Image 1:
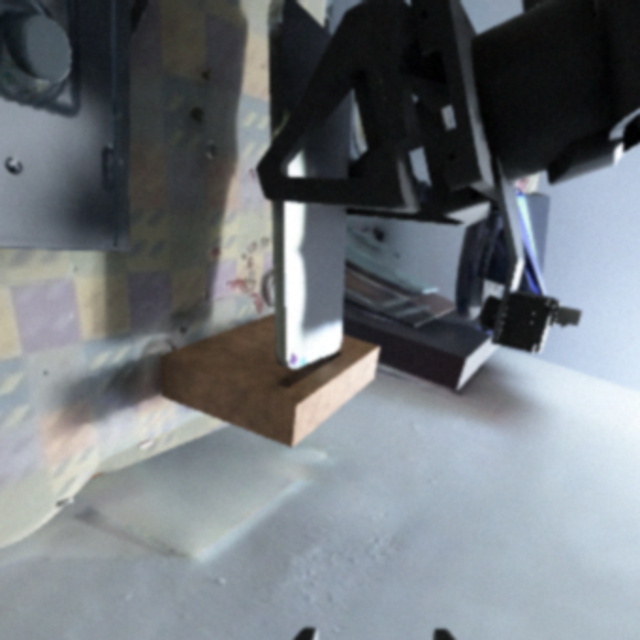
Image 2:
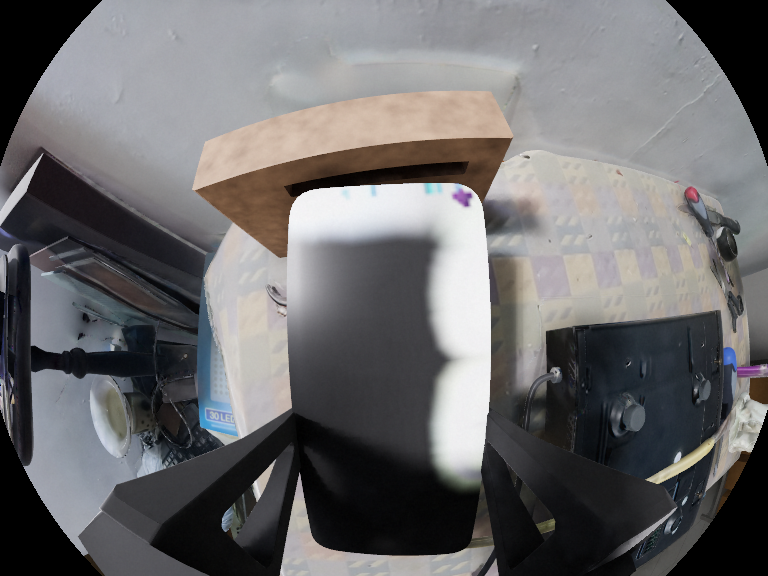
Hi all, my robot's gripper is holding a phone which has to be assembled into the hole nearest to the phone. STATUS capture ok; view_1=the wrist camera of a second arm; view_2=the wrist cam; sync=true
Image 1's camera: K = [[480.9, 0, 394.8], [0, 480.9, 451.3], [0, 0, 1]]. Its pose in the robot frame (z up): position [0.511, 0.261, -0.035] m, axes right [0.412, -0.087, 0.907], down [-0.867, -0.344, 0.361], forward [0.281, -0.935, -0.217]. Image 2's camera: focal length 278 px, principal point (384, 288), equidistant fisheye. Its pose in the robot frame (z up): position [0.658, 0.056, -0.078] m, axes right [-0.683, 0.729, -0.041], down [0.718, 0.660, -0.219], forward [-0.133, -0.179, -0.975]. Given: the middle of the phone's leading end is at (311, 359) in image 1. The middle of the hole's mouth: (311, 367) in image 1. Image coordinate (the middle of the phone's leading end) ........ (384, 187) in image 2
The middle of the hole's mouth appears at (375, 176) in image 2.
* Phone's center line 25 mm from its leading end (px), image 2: (386, 254)
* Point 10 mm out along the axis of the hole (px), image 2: (378, 198)

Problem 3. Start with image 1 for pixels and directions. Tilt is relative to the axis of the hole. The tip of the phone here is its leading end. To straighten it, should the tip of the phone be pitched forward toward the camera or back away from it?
The tip should be pitched back away from the camera.

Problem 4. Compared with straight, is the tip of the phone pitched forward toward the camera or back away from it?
The tip is pitched forward toward the camera.
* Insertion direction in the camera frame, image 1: [-0.20, 0.83, 0.52]
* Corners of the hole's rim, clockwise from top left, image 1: (274, 383), (331, 349), (342, 353), (288, 388)
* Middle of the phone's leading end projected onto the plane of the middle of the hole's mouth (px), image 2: (382, 174)
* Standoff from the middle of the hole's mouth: 6 mm

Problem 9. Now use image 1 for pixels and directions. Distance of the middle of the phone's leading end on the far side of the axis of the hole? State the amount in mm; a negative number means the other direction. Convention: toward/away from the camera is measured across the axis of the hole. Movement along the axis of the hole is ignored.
-3

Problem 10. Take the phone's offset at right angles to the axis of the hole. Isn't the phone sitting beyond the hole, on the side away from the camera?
No
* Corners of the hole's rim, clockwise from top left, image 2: (283, 186), (469, 161), (465, 174), (291, 197)

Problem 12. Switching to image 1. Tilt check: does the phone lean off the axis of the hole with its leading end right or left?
Right

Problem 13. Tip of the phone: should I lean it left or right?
Left.
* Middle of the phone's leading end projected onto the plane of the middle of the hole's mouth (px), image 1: (310, 368)
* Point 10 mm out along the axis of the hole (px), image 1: (313, 351)
